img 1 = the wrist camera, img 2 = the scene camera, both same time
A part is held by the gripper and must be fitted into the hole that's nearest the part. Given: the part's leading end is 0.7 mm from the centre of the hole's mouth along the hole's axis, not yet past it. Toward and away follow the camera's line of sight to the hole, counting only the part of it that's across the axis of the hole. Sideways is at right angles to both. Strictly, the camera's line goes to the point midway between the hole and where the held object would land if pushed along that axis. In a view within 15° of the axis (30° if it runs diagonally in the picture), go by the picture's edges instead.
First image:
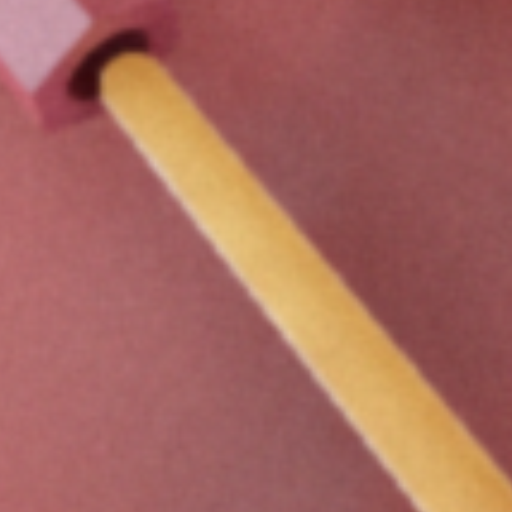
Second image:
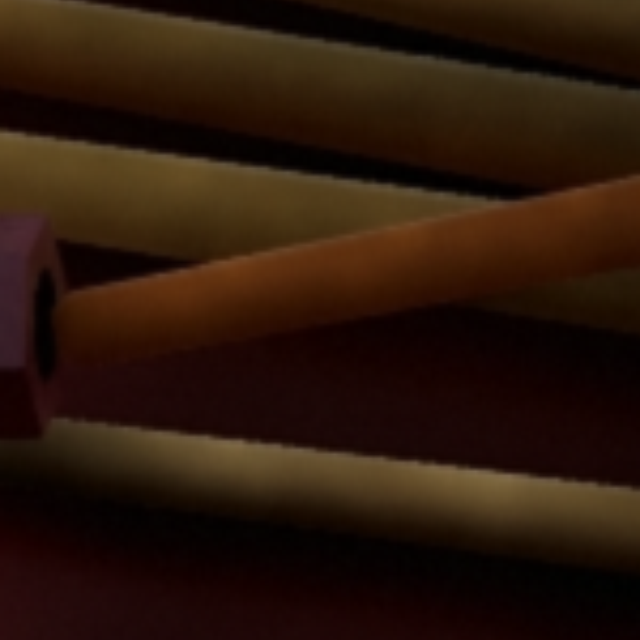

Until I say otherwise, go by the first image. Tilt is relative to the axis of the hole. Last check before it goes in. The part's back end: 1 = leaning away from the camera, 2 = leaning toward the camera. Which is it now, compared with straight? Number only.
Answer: 2

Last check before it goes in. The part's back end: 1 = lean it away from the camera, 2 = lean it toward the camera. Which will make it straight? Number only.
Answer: 1

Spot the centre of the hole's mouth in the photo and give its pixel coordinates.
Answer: (108, 64)

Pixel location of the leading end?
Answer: (121, 70)

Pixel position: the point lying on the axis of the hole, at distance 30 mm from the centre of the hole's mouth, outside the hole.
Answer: (409, 422)

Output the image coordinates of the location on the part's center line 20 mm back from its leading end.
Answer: (294, 286)

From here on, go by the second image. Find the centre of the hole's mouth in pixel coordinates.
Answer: (45, 325)

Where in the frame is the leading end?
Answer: (59, 333)

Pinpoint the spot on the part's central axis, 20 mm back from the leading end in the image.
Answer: (412, 265)

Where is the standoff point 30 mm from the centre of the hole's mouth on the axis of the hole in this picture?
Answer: (591, 323)

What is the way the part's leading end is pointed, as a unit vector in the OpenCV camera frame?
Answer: [-0.95, 0.19, 0.26]

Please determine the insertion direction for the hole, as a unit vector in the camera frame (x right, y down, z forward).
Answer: [-0.97, 0.01, 0.25]

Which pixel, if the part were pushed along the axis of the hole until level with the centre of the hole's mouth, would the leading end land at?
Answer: (47, 333)

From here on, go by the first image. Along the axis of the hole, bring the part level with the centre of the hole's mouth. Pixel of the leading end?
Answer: (115, 63)

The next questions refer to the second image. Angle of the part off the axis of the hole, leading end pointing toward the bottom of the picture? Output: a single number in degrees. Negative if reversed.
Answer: 11
